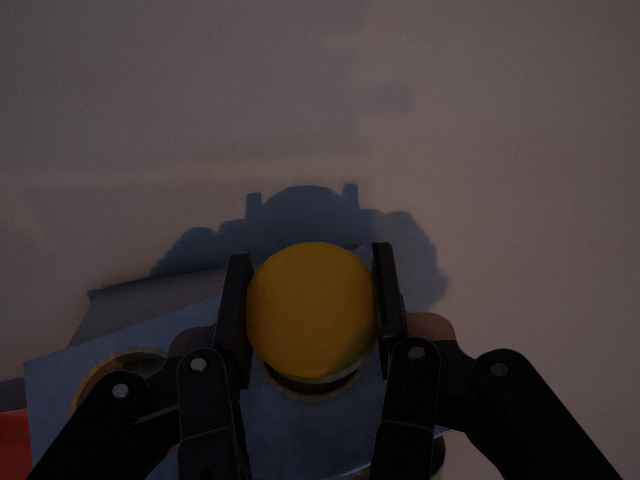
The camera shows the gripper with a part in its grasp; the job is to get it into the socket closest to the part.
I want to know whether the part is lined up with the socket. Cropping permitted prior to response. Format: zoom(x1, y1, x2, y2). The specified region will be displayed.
zoom(140, 200, 420, 480)
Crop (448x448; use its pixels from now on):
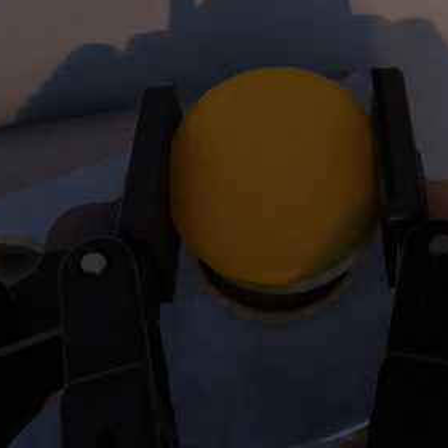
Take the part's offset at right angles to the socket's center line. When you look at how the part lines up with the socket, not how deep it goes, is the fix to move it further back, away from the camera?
Yes
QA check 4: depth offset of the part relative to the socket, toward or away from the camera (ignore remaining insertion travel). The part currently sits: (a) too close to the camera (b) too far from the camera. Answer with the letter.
a
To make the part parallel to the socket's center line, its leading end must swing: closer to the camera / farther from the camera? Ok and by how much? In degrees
Closer, 5°
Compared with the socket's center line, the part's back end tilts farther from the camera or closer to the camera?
Closer
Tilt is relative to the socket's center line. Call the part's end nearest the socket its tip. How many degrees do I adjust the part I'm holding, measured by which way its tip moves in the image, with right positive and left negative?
-4°
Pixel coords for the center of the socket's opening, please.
(276, 225)
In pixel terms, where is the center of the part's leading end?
(281, 189)
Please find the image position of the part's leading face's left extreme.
(180, 197)
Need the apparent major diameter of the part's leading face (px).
205 px
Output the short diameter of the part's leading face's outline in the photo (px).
199 px
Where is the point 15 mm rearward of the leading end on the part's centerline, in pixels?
(274, 169)
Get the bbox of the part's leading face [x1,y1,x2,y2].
[180, 93, 384, 294]
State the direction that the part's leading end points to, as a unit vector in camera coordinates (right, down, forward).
[0.08, 0.39, 0.92]
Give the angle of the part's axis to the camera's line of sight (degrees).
15°
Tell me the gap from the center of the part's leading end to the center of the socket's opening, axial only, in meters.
0.0408 m
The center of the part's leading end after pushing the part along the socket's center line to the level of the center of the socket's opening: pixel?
(284, 244)
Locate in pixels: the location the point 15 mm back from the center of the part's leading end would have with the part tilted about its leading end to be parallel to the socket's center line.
(280, 162)
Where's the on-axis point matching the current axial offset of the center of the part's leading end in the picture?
(271, 166)
